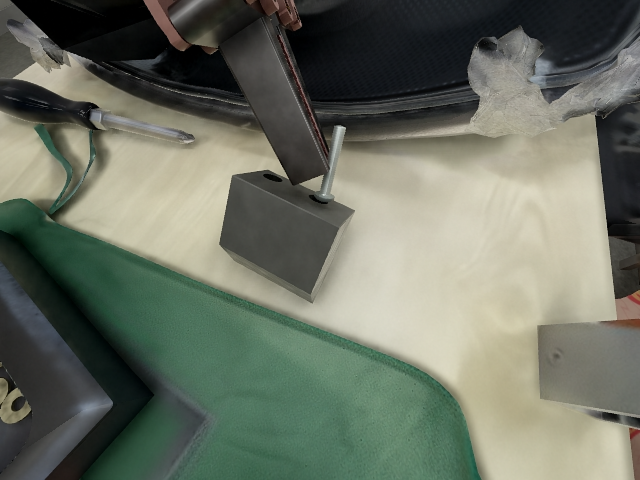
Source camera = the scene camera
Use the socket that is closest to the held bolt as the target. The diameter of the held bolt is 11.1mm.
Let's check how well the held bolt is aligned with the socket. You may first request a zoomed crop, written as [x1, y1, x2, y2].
[240, 100, 380, 240]
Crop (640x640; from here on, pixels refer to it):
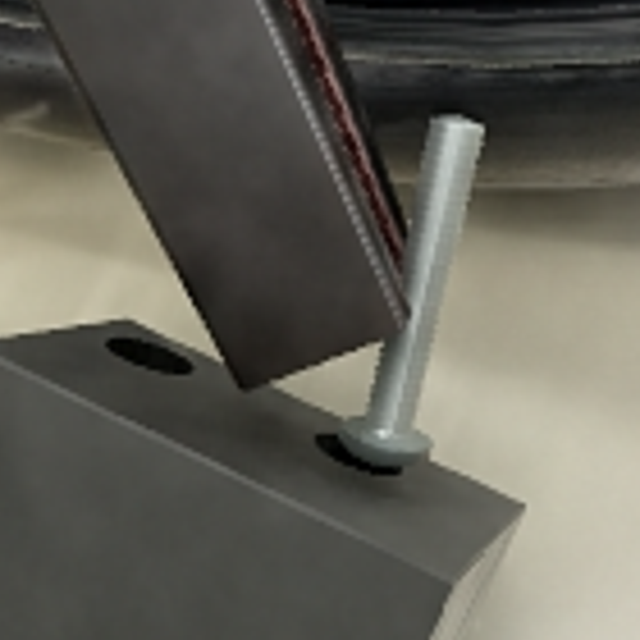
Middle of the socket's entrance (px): (358, 453)
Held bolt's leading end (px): (380, 460)
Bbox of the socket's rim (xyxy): [313, 433, 402, 475]
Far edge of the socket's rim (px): (363, 441)
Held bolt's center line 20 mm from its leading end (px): (419, 290)
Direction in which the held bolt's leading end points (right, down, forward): [-0.21, 0.86, 0.46]
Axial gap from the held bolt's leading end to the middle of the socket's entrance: 3 mm
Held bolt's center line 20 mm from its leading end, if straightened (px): (441, 297)
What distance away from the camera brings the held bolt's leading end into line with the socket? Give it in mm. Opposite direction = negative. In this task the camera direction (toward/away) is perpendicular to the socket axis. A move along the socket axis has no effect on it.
9
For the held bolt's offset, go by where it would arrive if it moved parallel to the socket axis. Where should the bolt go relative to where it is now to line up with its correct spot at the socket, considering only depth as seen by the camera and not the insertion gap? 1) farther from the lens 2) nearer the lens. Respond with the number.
1
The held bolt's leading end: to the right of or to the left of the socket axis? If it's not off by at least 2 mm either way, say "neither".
Right
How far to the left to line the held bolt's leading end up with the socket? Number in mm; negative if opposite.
3
